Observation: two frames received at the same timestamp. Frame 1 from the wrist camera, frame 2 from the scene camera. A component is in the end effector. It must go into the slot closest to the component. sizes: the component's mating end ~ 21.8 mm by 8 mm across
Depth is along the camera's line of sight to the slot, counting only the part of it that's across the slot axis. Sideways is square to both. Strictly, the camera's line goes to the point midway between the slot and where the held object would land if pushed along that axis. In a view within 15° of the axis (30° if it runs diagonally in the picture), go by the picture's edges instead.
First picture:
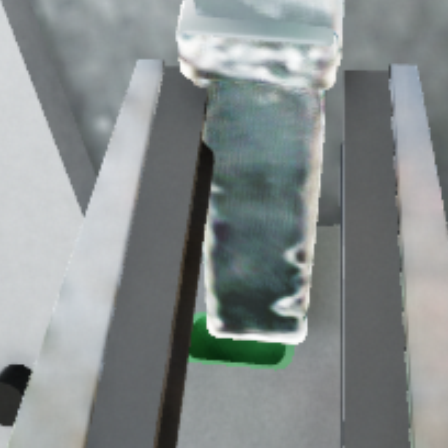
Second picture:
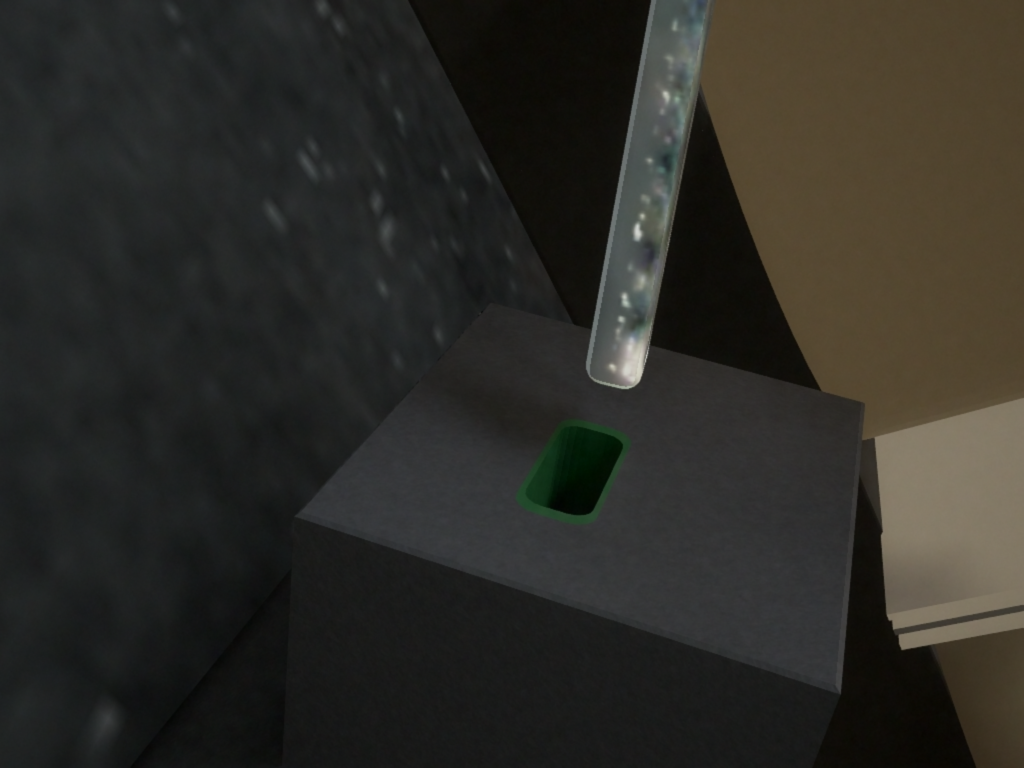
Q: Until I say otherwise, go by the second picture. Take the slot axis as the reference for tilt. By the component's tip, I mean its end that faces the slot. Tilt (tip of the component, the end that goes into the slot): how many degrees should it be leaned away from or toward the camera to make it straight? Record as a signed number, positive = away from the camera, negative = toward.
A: 14°

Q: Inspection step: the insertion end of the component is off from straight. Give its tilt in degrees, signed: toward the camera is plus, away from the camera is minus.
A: 14°

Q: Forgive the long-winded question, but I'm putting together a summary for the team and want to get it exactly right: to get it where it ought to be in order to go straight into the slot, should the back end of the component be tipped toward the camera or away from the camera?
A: Toward

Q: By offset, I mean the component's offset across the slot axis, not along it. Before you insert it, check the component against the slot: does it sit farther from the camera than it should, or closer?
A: Farther

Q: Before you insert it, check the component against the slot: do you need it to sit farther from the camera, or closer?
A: Closer

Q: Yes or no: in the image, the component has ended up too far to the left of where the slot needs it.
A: No

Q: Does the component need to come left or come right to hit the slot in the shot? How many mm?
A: Left, 2.9 mm
